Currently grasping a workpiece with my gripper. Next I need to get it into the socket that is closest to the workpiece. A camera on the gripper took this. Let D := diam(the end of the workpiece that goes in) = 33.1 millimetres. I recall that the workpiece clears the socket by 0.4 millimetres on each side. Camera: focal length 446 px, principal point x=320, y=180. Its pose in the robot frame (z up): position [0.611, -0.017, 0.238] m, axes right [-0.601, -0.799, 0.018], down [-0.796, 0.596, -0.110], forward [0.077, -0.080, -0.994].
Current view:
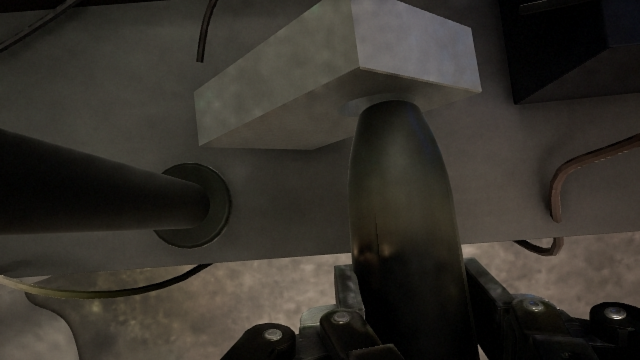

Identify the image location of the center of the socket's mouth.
x=375, y=105
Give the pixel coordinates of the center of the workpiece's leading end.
x=388, y=113
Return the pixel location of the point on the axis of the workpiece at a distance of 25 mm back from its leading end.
x=395, y=171
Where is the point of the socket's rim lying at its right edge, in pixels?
x=416, y=99
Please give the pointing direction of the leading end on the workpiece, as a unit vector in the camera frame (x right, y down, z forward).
[-0.05, -0.94, 0.34]
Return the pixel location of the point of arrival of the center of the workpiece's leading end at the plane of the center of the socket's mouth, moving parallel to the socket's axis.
x=386, y=97
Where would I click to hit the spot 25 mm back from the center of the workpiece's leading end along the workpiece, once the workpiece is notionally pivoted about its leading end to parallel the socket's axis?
x=397, y=174
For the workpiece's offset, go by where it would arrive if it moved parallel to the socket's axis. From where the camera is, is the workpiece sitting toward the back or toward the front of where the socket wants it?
front
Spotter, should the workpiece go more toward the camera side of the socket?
No
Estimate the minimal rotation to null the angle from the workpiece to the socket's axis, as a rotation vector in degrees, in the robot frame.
[-7, -12, 4]
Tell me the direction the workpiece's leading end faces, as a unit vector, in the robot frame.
[0.80, -0.54, -0.24]
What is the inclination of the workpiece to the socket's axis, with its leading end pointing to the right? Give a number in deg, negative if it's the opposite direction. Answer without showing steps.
2
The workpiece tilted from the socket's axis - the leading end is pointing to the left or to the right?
Right
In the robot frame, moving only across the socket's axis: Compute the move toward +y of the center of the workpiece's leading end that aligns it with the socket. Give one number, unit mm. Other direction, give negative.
3
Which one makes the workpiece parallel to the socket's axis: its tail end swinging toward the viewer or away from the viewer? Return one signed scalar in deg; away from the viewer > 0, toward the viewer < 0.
15
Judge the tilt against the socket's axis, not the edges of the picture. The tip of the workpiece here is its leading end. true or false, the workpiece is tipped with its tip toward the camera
false
